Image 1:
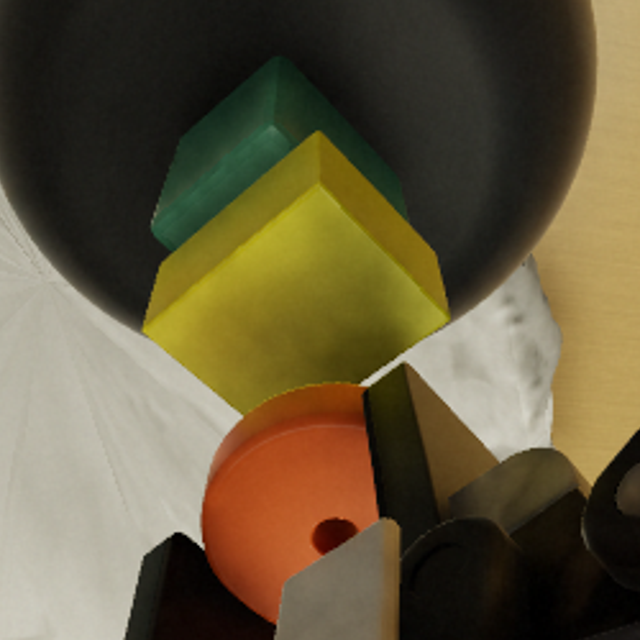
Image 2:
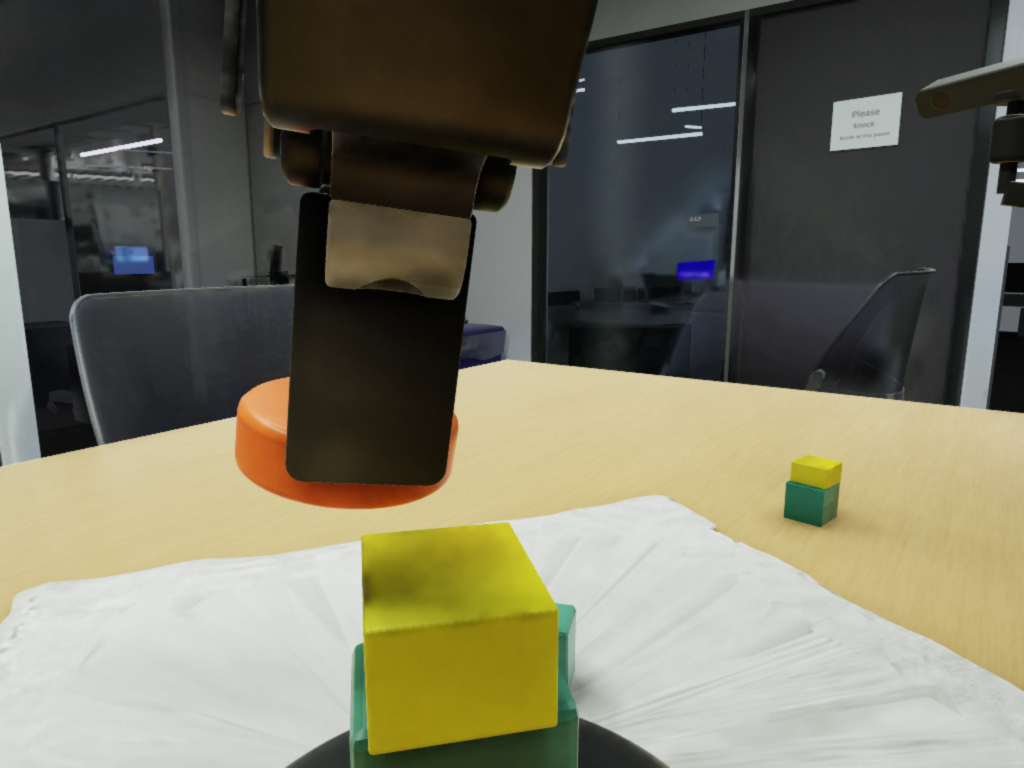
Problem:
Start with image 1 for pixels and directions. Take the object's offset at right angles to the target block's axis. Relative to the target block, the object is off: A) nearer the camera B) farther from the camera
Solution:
B
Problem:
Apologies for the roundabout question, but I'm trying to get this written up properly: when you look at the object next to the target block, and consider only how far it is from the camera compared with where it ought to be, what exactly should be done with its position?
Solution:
Move it closer to the camera
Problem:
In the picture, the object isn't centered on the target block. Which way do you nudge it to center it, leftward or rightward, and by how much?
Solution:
Leftward, 6 mm
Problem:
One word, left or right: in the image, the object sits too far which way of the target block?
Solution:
right
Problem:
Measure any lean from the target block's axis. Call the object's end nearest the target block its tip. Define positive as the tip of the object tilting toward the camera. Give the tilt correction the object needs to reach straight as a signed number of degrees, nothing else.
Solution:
10.5
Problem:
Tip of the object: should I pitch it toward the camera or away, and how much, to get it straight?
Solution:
Toward, 10.5°
